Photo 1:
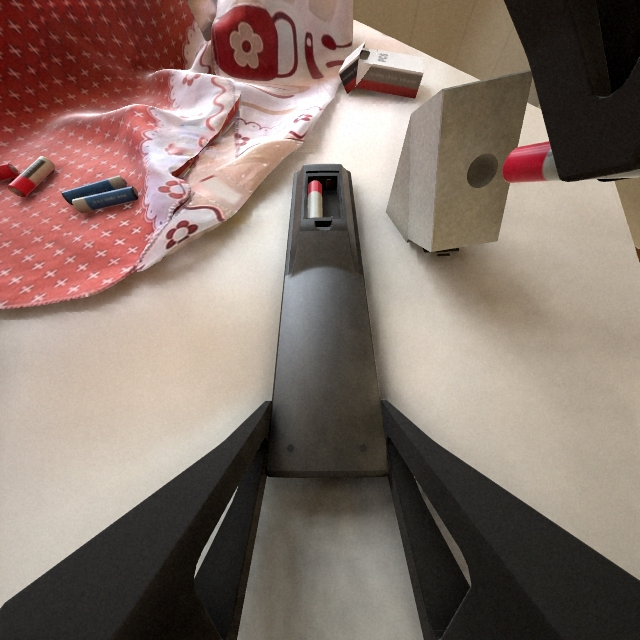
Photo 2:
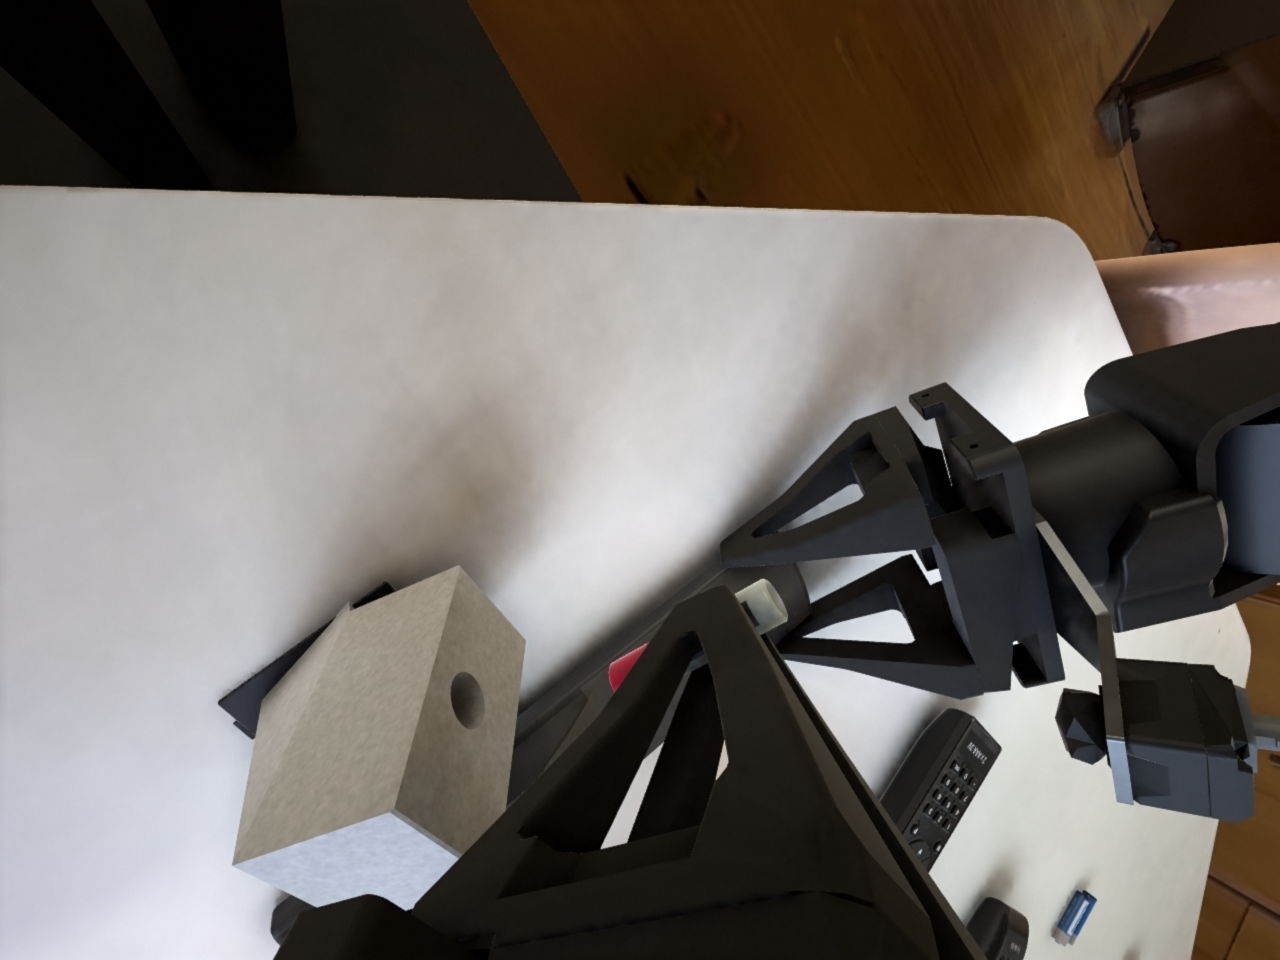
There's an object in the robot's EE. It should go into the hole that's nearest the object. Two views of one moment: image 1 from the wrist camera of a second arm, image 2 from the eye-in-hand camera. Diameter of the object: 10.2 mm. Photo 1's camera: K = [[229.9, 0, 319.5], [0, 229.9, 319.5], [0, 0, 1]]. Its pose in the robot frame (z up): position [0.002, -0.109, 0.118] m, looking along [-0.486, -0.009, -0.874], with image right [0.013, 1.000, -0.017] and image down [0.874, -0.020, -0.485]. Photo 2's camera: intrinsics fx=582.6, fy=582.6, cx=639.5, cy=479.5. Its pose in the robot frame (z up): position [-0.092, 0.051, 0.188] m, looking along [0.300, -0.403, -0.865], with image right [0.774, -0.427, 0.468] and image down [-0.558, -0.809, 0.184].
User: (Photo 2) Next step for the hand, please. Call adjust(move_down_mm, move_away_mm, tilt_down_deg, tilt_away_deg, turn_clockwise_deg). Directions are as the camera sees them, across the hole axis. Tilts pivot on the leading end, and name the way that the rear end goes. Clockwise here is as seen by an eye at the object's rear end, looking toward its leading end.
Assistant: adjust(-8.6, -7.1, 8, 8, 0)
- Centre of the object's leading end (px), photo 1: (512, 165)
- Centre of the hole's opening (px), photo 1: (482, 171)
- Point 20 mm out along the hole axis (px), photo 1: (513, 168)
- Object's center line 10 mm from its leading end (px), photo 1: (542, 162)
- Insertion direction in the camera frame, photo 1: [0.00, -0.50, 0.86]
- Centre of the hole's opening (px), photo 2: (468, 700)
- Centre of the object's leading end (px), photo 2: (616, 685)
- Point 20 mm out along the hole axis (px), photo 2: (539, 673)
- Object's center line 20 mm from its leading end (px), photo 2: (685, 648)
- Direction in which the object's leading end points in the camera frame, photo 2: [-0.80, 0.53, 0.28]
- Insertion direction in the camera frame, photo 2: [-0.90, 0.39, 0.18]
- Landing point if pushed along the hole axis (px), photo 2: (492, 730)
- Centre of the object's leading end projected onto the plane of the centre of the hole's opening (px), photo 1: (458, 171)
